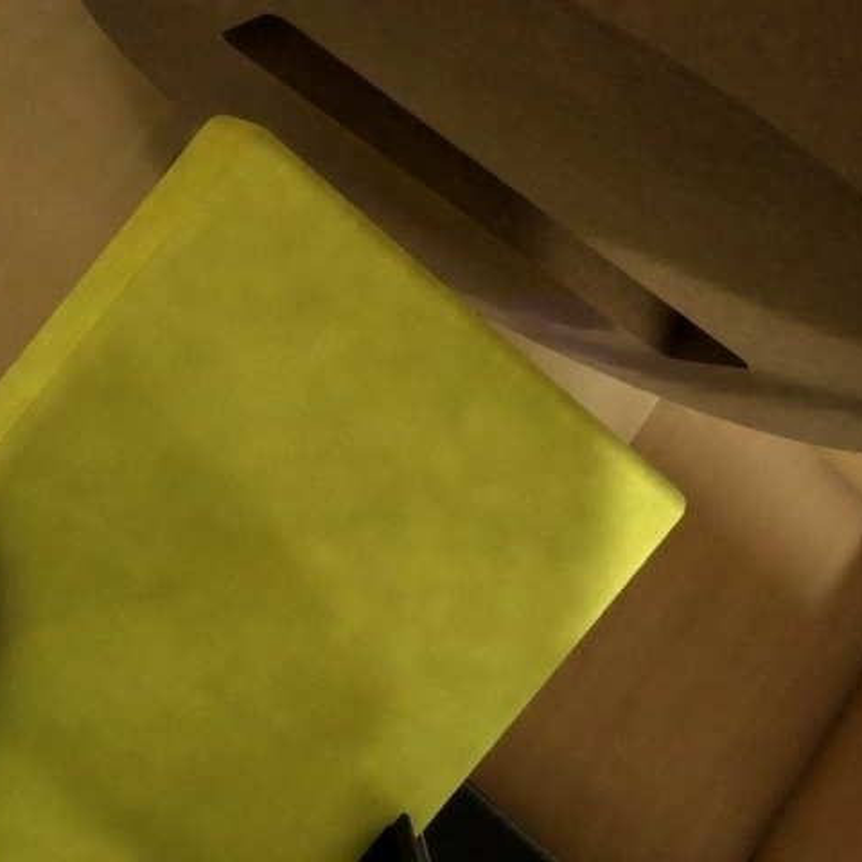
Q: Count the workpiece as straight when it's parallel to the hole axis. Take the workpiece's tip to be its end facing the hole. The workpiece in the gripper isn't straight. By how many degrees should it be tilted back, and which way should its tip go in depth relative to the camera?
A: 7°, tip away from the camera

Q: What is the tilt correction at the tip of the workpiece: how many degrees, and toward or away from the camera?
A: 7° away from the camera

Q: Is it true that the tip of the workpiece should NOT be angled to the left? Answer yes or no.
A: no

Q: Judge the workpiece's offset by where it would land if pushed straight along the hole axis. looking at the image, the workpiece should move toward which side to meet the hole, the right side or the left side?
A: the left side

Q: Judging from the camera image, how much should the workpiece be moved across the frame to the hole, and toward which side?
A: 3.0 mm toward the left

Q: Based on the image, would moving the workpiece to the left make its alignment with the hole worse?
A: No
